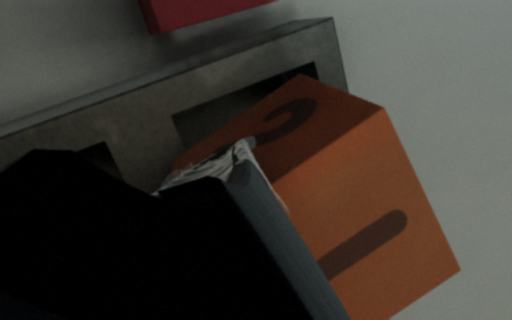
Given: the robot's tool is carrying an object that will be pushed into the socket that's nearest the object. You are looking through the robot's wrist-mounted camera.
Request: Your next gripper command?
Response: Tilt the object's tail end 5° right and 3° up in the image, pivoting on its leading end. Roll it 15° clockwise, as seen from its tail end. Move the object 4.6 mm up in the image. Then slide it straight in.
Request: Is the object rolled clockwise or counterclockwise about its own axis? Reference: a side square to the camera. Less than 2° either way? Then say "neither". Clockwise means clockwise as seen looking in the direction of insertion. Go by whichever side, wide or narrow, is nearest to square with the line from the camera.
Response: neither
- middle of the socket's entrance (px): (267, 157)
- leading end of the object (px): (275, 175)
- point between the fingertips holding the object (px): (278, 219)
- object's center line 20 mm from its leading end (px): (293, 202)
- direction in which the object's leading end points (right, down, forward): [-0.22, -0.35, 0.91]
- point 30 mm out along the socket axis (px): (303, 188)
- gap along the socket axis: 6.3 mm
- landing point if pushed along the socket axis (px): (269, 169)
